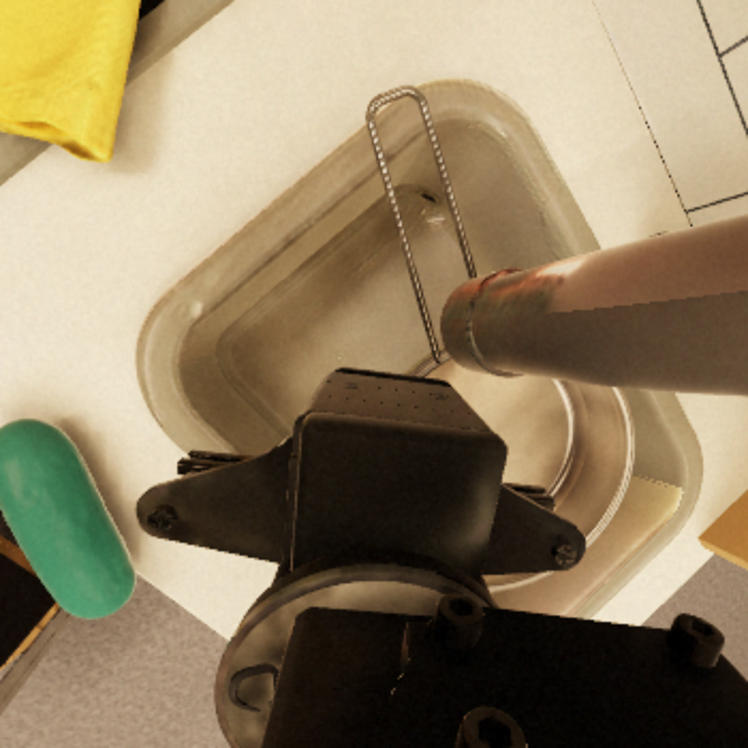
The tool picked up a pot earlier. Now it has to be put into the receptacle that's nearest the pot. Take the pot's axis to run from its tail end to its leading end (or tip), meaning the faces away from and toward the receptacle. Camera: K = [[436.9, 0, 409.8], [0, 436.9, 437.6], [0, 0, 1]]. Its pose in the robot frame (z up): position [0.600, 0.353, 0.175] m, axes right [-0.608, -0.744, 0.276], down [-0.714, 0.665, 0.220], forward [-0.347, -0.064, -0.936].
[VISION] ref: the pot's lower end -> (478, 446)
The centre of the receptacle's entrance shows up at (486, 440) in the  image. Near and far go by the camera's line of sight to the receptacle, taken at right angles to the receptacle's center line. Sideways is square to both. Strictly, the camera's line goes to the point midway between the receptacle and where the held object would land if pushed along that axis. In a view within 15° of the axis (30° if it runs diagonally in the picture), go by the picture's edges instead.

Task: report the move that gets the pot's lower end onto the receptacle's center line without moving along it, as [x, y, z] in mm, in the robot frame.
[-6.8, -7.1, 0.0]

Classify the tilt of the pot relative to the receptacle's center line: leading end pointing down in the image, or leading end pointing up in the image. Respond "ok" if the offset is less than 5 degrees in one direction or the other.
up

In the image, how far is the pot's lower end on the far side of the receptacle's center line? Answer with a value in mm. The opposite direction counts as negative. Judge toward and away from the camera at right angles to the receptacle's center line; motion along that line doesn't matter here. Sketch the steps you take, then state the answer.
Leading end at (478, 446), receptacle at (486, 440)
Gap along the axis ≈ 12.3 mm
Pushed straight in, it lands at (466, 439)
Its miss has a component of 18.3 px closer to the camera
Scale that way ≈ 2.04 px/mm
Offset = 18.3 / 2.04 = 9.0 mm
Final answer: -9.0

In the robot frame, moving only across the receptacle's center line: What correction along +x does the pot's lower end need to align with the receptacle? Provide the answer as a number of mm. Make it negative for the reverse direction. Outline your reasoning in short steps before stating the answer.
Move down in the image ≈ -4.2 mm, along [-0.37, 0.93, 0.00]
Move farther from the camera ≈ 8.9 mm, along [-0.93, -0.37, 0.00]
x: -4.2 × -0.37 + 8.9 × -0.93 = -6.7 mm
Final answer: -6.7

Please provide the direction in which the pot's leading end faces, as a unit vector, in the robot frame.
[0.02, -0.15, -0.99]

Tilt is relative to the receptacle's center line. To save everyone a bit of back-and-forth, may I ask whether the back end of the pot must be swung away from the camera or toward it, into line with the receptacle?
Away

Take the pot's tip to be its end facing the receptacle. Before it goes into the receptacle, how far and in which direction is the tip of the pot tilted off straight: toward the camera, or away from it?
2° away from the camera

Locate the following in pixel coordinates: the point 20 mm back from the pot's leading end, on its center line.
(495, 465)

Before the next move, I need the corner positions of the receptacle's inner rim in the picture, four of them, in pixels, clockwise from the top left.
(133, 363), (481, 73), (709, 488), (490, 697)

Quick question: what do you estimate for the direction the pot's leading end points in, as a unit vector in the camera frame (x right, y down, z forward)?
[-0.18, -0.33, 0.93]

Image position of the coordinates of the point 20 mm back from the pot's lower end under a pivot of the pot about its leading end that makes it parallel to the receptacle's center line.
(501, 459)

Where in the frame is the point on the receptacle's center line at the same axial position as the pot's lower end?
(500, 446)

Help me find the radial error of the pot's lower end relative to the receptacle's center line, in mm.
9.8
